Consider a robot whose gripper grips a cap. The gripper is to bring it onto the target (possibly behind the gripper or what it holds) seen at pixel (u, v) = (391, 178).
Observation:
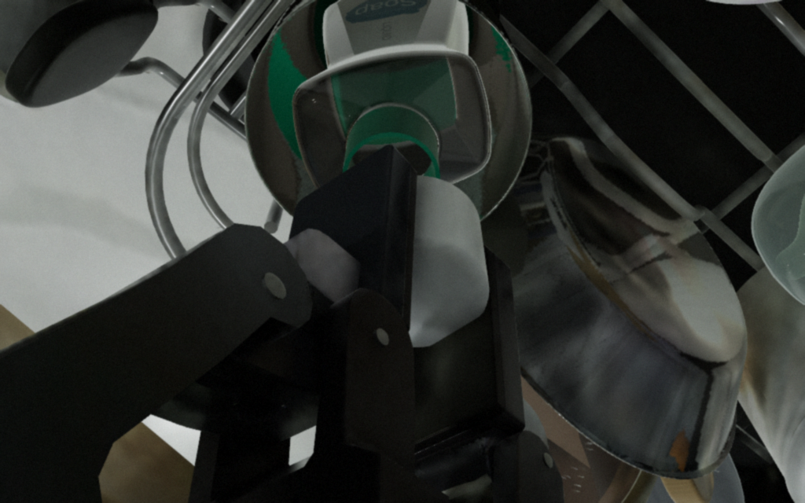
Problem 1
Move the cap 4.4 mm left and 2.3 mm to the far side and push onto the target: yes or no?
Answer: No. Tilt the cap's rear end 8° to the near side, pivoting on its leading end. Then make that move, and guide it straight on.
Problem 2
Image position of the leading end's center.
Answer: [414, 230]
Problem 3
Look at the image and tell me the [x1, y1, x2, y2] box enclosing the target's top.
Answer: [342, 133, 440, 222]
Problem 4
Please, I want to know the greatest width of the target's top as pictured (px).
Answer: 98 px
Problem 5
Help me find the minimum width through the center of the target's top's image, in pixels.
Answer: 89 px
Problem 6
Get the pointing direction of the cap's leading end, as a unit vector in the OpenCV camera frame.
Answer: [-0.02, -0.61, 0.79]
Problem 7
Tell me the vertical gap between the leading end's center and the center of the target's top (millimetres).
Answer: 27.5 mm
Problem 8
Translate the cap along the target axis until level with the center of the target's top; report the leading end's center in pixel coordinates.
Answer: [412, 168]
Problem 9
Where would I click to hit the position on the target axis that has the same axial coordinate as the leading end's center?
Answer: [389, 242]
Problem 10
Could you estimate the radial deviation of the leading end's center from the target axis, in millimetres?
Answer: 5.0 mm
